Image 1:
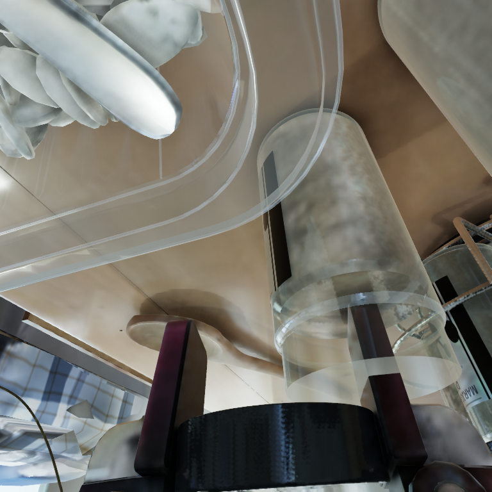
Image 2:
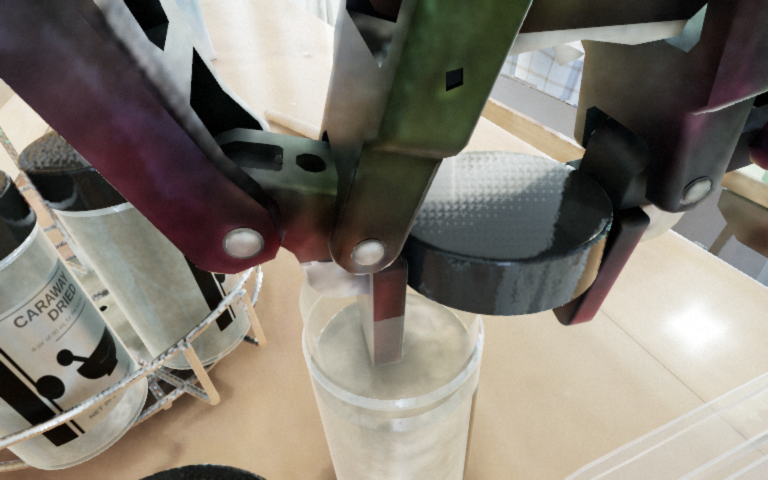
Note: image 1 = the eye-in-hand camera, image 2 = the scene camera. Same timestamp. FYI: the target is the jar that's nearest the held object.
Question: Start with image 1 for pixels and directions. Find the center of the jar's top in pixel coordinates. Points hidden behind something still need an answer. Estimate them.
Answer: (369, 387)
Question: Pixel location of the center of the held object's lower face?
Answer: (275, 424)
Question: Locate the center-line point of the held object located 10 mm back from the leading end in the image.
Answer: (280, 475)
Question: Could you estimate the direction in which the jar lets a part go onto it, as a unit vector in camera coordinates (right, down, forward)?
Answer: [-0.05, -0.78, 0.63]
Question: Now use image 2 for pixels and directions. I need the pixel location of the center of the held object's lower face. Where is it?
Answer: (488, 243)
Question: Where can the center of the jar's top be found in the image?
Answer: (389, 286)
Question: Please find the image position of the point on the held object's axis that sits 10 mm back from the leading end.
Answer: (491, 204)
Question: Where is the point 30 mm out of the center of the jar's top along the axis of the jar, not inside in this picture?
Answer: (379, 162)
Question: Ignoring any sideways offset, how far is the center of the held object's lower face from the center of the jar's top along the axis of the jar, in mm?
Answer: 5.5 mm
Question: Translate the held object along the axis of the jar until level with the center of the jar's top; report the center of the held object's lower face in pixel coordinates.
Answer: (486, 262)
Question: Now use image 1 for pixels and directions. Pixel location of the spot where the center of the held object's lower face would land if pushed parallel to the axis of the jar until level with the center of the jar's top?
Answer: (272, 399)
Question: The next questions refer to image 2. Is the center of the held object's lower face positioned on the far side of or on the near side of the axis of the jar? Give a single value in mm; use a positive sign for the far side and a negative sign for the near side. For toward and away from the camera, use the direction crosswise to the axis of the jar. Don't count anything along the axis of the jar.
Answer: 8.8
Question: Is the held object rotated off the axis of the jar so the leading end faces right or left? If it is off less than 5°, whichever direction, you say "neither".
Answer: neither
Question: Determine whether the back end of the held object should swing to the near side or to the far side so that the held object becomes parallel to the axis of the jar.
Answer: Near side
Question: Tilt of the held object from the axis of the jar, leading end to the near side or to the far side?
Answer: Near side
